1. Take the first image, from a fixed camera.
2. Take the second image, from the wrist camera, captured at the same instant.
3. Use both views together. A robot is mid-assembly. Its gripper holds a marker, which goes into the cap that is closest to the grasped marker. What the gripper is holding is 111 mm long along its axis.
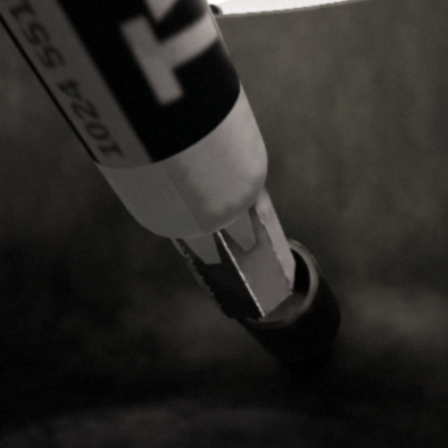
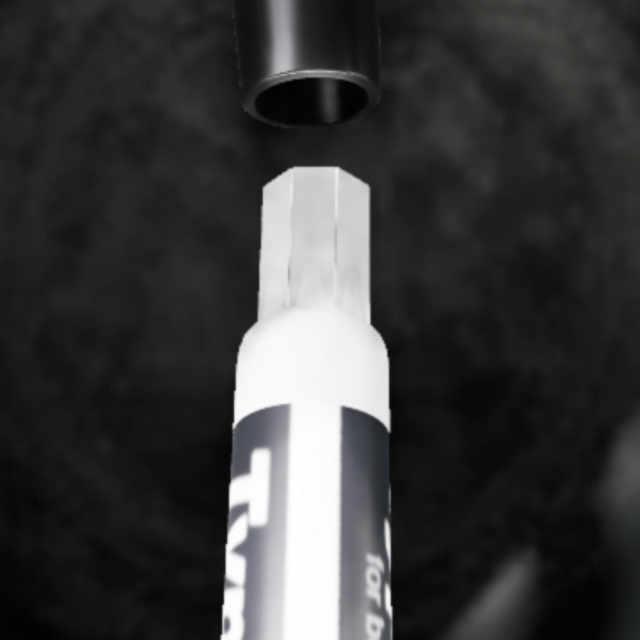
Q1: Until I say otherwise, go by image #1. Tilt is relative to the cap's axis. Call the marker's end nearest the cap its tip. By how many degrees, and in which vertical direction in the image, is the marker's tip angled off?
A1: 16° down
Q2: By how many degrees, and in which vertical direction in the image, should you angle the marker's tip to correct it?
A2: 16° up
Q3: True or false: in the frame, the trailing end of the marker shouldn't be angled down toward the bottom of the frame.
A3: False
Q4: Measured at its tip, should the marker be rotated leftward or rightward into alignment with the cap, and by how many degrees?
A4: Leftward, 2°
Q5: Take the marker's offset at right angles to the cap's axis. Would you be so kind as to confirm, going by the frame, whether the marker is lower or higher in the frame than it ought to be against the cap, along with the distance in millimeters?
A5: Lower, 3.1 mm
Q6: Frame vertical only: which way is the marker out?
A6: Toward the bottom
